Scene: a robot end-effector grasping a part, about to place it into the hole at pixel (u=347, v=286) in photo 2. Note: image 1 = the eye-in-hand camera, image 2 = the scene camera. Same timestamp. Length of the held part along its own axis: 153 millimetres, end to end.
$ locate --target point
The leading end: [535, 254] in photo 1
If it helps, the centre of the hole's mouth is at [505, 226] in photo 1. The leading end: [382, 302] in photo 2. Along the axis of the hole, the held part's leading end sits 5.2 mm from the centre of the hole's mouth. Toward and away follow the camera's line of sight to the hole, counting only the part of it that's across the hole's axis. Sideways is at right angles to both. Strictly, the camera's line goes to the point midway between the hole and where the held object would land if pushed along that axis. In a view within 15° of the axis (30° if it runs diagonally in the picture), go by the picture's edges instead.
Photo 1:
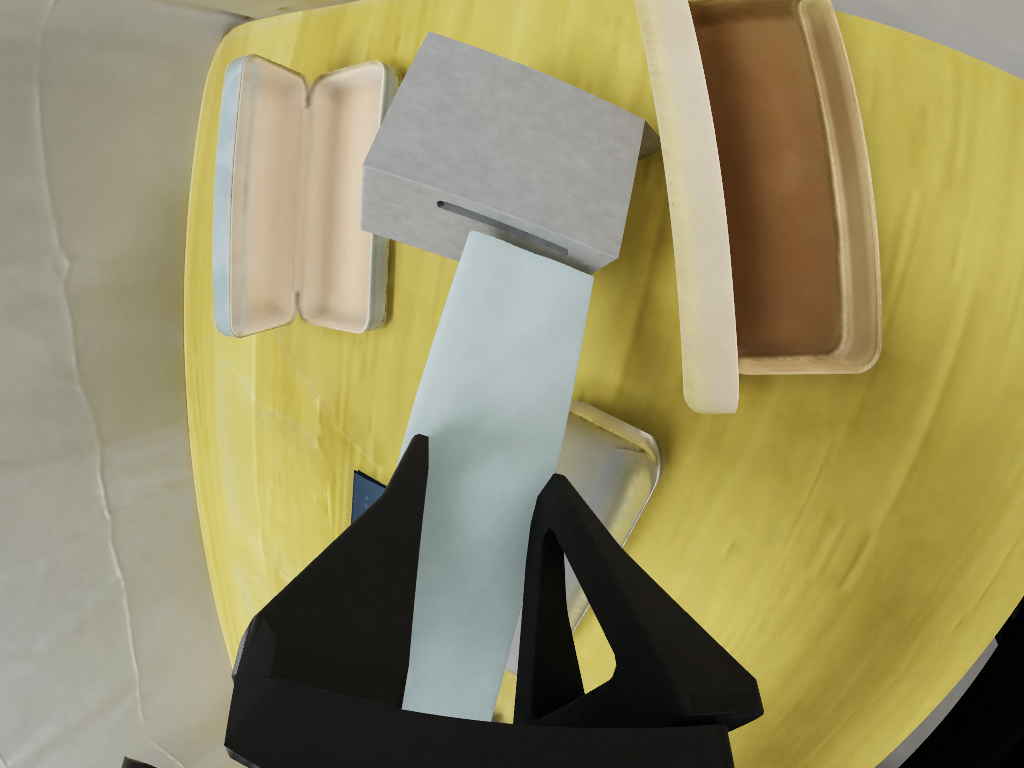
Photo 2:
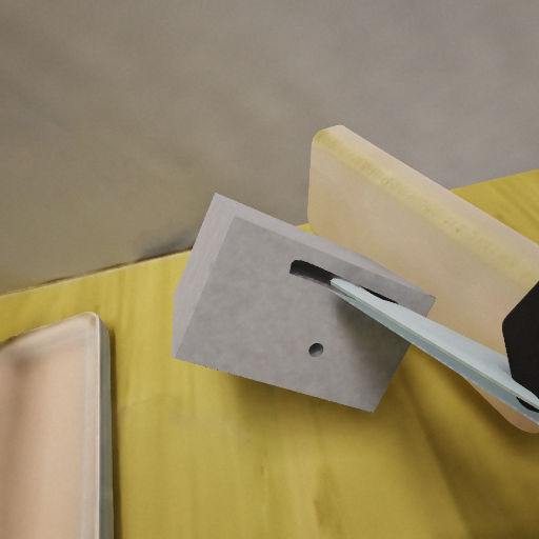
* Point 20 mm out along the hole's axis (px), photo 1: [487, 286]
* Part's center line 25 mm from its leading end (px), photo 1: [516, 328]
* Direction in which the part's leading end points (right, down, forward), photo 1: [0.23, -0.94, 0.24]
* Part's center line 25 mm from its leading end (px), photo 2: [429, 328]
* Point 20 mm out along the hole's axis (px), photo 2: [375, 309]
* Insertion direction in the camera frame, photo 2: [-0.21, -0.29, 0.93]
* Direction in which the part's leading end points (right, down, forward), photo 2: [-0.25, -0.20, 0.95]
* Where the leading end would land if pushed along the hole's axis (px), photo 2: [374, 296]
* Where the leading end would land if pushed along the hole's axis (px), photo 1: [539, 239]
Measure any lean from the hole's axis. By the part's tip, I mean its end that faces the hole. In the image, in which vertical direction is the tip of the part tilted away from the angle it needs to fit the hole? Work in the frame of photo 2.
Down
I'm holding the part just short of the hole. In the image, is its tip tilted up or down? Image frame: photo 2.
Down
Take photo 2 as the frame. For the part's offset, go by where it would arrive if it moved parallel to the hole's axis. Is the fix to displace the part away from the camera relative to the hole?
No
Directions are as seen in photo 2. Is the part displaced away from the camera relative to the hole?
Yes
